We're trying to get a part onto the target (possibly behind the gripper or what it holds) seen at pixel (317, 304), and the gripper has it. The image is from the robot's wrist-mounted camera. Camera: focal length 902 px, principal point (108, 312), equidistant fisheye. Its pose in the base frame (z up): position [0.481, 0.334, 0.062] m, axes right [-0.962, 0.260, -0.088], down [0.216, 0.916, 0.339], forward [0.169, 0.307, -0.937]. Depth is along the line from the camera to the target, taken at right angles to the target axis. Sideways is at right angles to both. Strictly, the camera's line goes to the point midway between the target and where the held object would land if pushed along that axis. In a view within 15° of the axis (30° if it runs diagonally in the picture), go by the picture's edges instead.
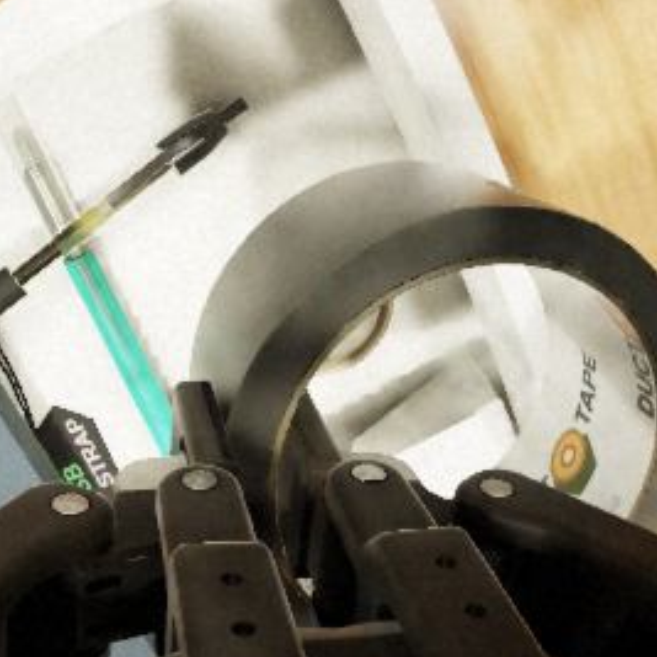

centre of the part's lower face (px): (399, 370)
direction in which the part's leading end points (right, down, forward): [-0.02, -0.31, 0.95]
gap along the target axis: 71.5 mm
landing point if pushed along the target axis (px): (349, 276)
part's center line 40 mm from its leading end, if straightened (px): (441, 455)
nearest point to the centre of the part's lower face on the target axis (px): (356, 406)
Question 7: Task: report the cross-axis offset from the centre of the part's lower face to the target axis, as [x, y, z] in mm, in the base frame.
[11.3, 6.6, 0.0]
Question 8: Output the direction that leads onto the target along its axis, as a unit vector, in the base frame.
[0.00, 0.00, -1.00]
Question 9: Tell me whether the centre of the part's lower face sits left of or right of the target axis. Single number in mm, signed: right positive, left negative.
+12.5
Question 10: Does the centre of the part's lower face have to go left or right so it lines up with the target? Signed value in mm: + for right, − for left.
-12.5
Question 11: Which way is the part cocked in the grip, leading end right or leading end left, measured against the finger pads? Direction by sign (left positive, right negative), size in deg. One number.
-0.3
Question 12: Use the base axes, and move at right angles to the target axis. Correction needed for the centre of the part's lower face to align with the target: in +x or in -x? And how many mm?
+x, 11.3 mm
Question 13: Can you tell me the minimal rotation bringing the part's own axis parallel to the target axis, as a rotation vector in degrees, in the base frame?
[0, 6, 0]
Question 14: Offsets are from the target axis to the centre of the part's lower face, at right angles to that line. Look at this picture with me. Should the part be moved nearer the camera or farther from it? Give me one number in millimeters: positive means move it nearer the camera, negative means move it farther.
-3.9 mm
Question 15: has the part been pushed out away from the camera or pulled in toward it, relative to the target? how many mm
pulled in toward the camera, 3.9 mm
